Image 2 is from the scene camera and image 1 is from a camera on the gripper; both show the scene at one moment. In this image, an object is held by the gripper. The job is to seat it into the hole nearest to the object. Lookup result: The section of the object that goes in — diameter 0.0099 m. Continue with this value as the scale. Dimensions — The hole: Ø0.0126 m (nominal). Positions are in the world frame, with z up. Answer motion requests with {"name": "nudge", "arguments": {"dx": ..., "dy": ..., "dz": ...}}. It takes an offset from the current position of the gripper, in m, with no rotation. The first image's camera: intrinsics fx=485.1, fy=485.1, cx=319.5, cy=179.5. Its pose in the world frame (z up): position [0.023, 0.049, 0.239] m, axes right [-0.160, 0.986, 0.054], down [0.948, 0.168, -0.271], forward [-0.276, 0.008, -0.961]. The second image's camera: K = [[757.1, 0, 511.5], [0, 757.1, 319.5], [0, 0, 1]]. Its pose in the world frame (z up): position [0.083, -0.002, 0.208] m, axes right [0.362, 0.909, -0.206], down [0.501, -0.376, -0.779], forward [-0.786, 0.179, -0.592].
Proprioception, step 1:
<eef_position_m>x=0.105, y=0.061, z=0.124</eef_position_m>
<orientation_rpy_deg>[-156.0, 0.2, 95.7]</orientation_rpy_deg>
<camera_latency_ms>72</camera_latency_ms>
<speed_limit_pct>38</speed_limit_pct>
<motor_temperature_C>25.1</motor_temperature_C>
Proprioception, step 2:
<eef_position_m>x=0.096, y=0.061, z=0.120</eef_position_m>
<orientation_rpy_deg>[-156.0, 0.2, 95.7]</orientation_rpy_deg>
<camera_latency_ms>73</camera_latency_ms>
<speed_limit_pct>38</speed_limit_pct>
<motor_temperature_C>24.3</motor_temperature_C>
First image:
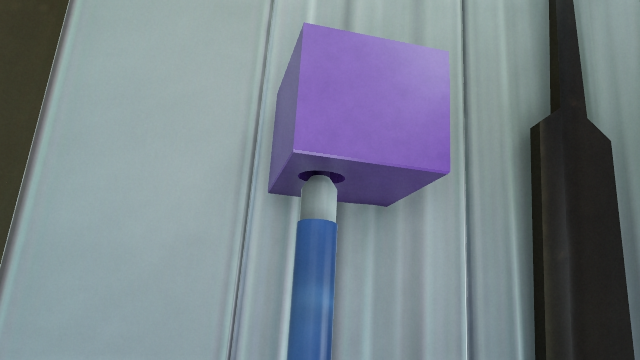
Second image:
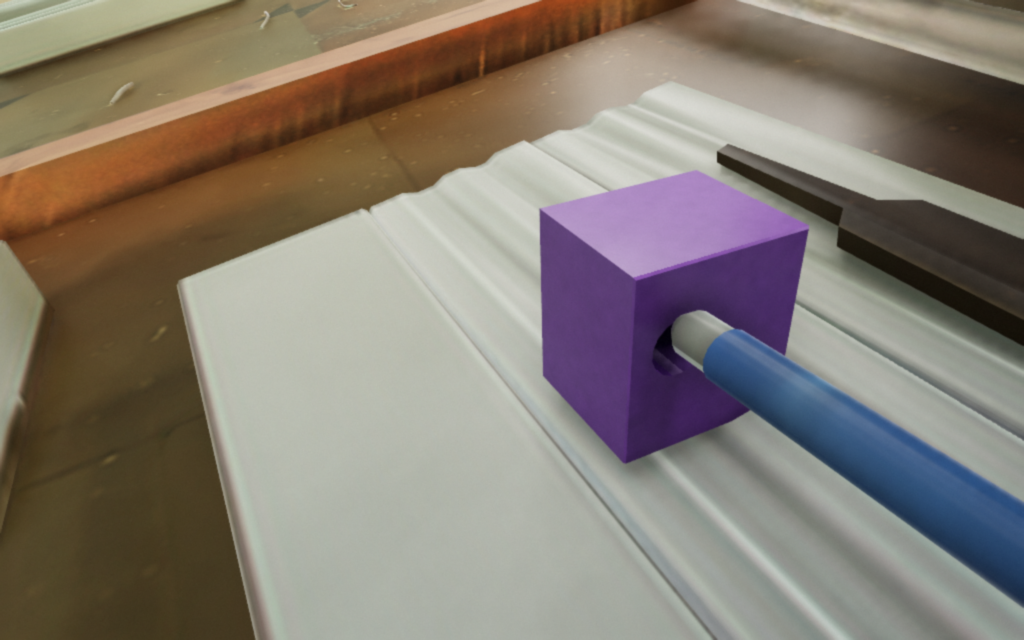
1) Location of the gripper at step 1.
x=0.105, y=0.061, z=0.124
